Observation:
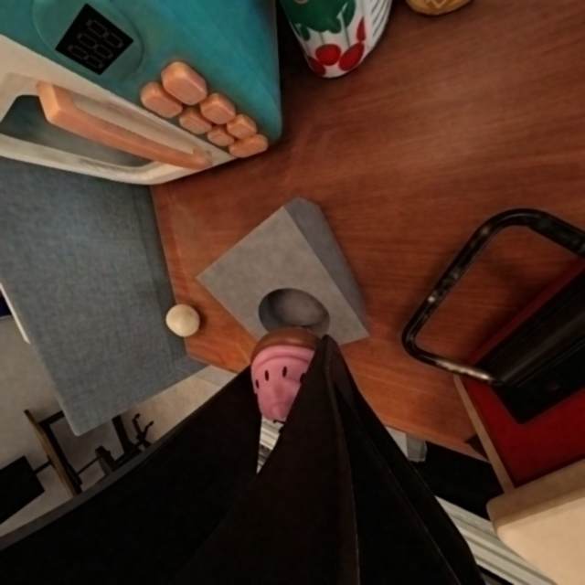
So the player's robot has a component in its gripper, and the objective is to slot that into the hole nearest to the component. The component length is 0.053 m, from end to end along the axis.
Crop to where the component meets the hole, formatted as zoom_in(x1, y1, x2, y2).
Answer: zoom_in(170, 250, 400, 480)
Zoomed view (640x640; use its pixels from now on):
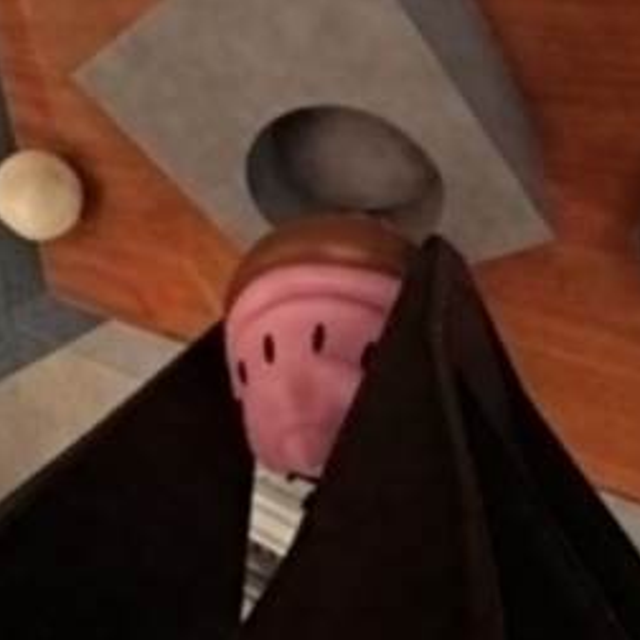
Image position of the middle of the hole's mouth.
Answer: [341, 192]
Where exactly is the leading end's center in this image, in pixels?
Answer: [360, 255]
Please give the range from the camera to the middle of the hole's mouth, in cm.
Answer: 13.9 cm
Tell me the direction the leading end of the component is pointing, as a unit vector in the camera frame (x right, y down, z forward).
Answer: [0.18, -0.39, 0.90]
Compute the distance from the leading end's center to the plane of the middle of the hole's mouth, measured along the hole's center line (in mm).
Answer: 13 mm
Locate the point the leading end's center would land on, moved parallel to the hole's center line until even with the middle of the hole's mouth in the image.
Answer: [369, 218]
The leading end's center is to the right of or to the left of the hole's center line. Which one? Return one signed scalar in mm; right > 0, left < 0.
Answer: 9
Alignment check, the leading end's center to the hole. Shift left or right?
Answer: left
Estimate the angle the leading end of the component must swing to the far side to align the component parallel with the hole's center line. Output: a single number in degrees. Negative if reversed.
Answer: -10
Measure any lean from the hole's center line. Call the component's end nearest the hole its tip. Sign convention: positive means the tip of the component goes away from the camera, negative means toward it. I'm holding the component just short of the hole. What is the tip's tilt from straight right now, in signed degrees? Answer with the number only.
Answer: 10
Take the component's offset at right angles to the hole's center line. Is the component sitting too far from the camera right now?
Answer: Yes
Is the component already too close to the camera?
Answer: No
